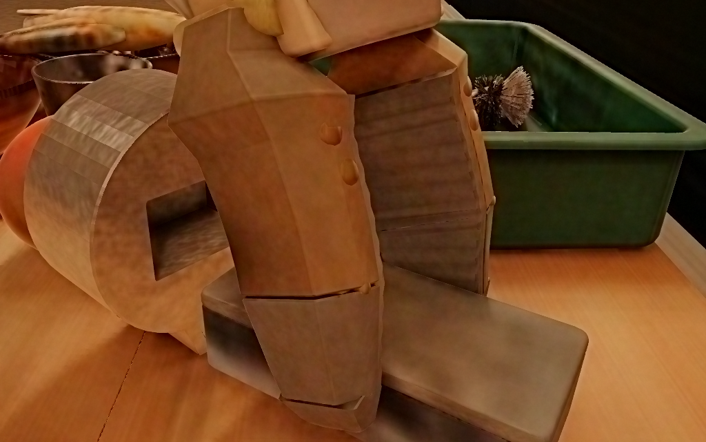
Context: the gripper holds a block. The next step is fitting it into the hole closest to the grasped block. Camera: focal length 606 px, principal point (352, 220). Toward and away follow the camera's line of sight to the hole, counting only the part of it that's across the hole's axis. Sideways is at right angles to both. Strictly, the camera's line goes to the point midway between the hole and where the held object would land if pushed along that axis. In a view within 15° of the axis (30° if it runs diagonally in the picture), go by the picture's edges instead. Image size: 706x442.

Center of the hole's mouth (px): (208, 218)
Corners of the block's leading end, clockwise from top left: (197, 289), (284, 228), (286, 294), (205, 362)
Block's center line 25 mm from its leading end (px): (299, 313)
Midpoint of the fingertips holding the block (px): (405, 368)
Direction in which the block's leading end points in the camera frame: [-0.86, -0.27, 0.43]
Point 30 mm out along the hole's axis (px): (259, 244)
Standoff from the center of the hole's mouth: 28.5 mm
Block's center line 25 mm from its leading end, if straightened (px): (292, 319)
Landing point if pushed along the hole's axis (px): (200, 265)
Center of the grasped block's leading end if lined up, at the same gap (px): (256, 243)
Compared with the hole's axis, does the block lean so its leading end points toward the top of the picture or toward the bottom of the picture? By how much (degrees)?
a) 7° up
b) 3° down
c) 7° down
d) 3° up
c
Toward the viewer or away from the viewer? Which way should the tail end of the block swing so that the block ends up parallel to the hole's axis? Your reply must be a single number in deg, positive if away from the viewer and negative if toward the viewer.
-6
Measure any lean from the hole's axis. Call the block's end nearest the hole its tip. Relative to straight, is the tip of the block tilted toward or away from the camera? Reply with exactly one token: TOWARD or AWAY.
TOWARD
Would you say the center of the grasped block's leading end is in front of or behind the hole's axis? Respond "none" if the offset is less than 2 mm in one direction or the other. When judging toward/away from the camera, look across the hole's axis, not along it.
Behind
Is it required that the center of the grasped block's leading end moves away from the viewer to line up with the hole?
No
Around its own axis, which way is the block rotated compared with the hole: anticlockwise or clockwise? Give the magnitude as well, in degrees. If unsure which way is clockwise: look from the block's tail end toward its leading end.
1° anticlockwise
